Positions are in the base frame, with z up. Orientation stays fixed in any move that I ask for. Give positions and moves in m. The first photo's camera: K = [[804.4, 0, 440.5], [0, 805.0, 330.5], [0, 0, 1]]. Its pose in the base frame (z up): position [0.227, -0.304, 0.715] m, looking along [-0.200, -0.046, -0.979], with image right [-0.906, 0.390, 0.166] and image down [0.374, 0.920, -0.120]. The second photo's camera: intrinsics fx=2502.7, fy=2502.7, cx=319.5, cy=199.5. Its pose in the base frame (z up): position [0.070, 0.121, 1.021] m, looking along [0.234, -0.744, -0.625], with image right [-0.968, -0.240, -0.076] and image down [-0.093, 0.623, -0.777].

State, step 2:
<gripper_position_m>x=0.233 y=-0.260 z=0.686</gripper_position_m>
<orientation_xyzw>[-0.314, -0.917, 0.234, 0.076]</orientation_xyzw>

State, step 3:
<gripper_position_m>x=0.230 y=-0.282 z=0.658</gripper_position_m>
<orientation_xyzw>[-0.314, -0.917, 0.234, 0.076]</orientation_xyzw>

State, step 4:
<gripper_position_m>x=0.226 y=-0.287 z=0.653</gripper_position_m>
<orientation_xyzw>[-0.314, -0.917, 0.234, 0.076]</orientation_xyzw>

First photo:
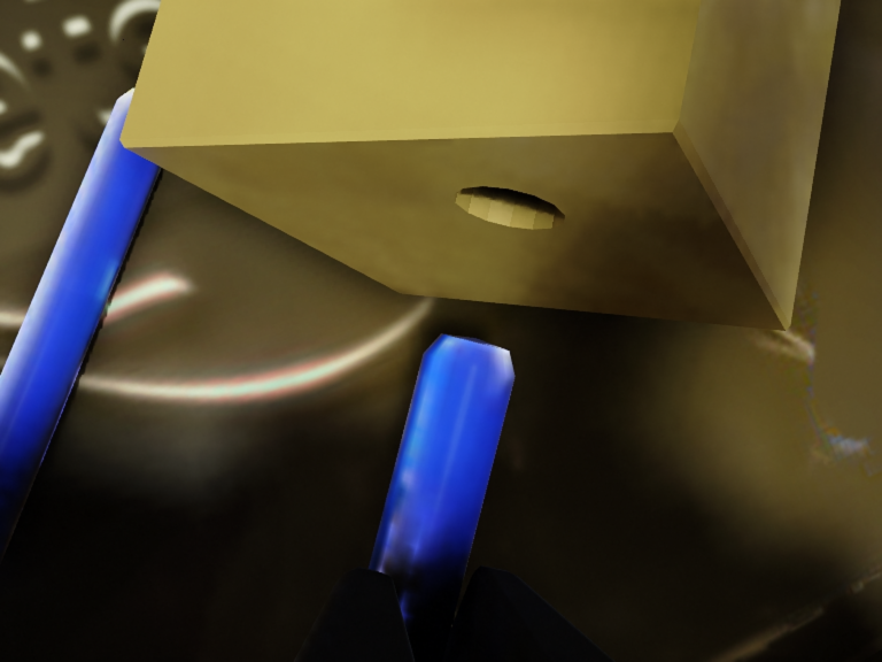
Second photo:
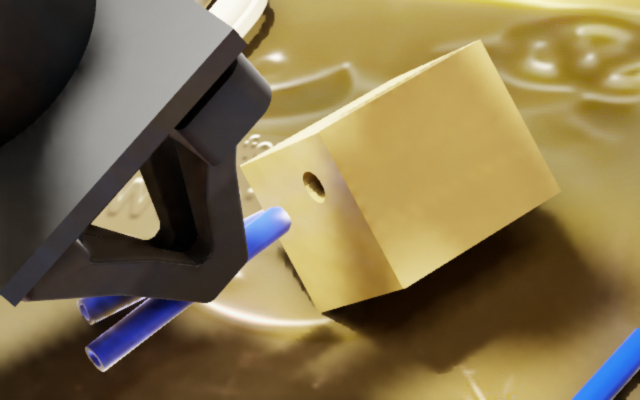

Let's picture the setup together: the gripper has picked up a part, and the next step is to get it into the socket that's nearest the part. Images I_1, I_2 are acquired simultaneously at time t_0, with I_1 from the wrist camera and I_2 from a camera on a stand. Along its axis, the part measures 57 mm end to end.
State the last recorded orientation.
[-0.314, -0.917, 0.234, 0.076]

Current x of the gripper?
0.226

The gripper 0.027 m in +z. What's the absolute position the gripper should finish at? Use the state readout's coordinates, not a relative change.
x=0.226 y=-0.287 z=0.680
